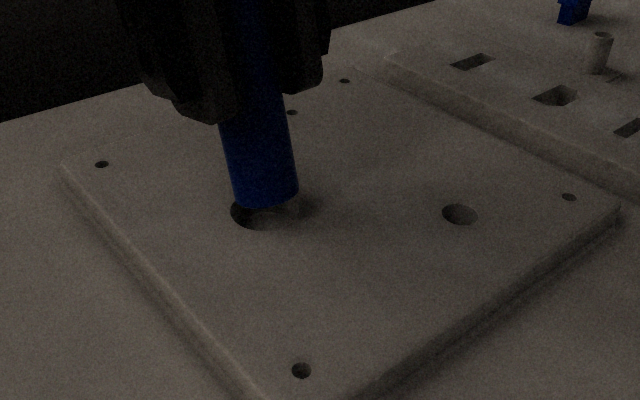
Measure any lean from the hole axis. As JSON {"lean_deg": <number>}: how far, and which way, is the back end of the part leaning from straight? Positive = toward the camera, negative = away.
{"lean_deg": -11}

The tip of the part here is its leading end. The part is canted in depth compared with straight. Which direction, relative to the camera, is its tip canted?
Toward the camera

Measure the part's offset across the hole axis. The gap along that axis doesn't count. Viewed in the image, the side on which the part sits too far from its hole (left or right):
Right

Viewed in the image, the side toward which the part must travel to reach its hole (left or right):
Left

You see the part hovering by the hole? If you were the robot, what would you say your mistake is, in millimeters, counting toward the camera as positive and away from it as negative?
+2 mm

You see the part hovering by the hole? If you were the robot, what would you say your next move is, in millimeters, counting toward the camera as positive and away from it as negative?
-2 mm

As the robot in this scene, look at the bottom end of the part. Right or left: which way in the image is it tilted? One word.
right
